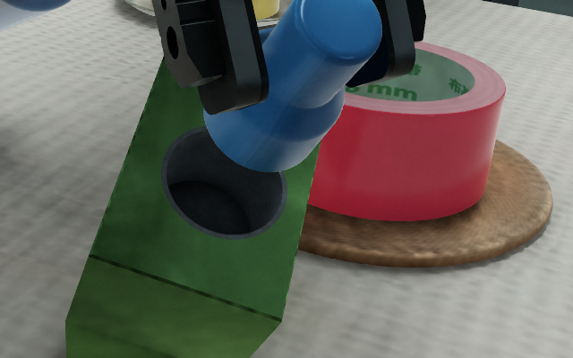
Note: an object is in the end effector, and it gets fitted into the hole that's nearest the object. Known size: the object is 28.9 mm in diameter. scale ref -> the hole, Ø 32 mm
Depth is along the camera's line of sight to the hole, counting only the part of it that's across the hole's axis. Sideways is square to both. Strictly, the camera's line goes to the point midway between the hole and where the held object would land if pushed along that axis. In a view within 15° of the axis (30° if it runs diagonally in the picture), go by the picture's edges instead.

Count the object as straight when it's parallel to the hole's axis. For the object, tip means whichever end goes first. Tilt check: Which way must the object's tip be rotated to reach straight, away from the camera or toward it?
The tip must be rotated 9° toward the camera.
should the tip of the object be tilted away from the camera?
no
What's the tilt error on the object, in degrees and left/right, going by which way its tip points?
5° left
